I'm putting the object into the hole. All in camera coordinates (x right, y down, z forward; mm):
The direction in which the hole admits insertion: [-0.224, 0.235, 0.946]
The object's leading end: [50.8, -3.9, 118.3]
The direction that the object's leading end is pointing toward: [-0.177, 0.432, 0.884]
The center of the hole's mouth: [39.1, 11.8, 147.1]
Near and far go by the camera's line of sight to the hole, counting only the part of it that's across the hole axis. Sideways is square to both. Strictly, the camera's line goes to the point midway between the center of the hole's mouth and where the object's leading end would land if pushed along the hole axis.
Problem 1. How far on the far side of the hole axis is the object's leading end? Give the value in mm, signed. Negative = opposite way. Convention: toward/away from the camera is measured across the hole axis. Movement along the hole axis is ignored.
7

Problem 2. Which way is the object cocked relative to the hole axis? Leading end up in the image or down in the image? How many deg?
Down, 12°

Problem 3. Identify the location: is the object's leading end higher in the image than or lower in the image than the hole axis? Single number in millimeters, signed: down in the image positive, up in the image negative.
-6
